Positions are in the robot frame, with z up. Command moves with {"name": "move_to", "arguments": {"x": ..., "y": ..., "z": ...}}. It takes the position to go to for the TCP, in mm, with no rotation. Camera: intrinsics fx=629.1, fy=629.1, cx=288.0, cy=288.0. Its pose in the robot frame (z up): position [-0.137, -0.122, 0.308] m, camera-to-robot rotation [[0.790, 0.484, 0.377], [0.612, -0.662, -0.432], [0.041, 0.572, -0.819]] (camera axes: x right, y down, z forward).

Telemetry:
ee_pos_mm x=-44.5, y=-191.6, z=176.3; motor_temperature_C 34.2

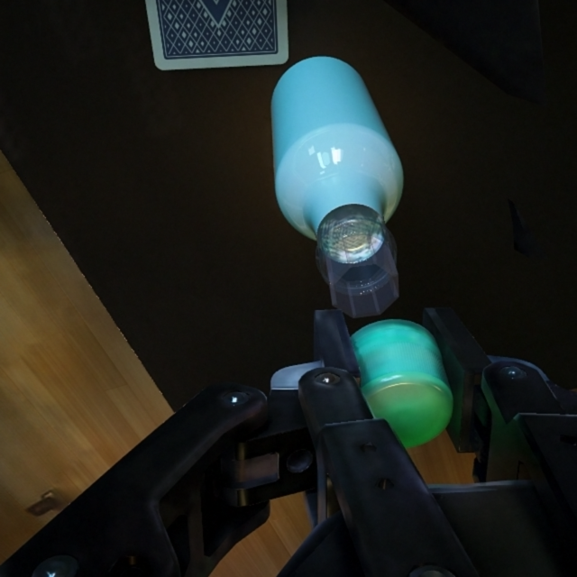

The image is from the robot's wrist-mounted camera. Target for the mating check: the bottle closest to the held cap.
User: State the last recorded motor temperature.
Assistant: 34.2 C
